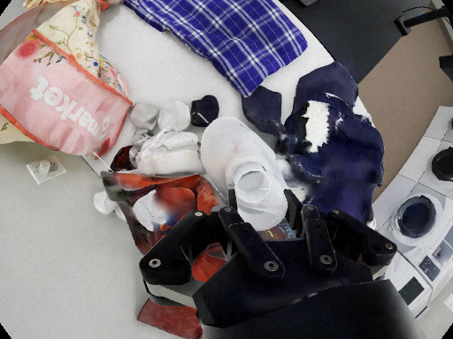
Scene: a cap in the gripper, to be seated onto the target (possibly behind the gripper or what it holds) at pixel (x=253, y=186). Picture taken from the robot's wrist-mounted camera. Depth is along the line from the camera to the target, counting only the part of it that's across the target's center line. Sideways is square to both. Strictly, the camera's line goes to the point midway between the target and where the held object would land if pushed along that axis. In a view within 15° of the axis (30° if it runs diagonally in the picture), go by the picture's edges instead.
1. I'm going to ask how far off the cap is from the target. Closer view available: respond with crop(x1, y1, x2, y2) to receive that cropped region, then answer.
crop(210, 140, 310, 240)
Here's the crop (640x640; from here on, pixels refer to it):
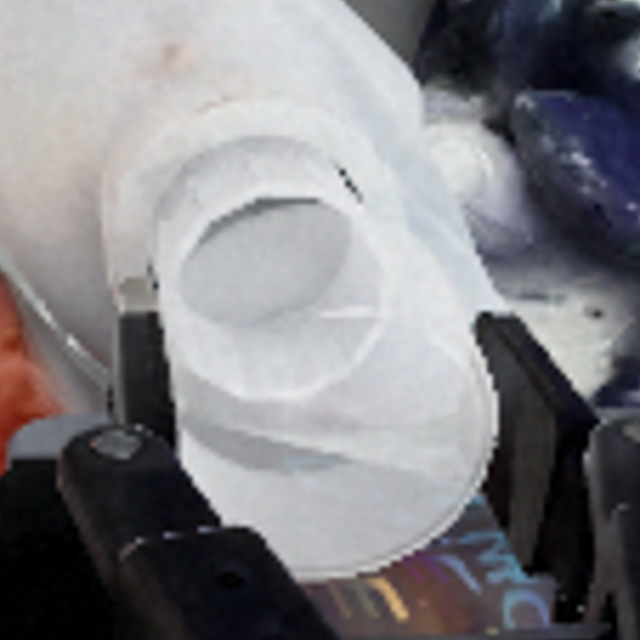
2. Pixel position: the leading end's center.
(306, 349)
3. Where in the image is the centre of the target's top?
(281, 295)
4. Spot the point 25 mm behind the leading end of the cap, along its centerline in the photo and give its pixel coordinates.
(334, 449)
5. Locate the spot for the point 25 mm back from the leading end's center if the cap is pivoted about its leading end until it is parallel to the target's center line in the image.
(340, 429)
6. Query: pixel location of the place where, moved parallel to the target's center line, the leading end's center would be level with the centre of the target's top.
(274, 277)
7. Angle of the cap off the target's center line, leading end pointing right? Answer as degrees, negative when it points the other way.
4
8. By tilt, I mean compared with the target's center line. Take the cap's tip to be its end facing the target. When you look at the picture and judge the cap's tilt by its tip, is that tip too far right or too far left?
The tip is too far right.
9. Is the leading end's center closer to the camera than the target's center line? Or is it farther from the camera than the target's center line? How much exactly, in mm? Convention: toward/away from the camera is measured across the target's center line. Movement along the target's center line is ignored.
Closer, 3.6 mm
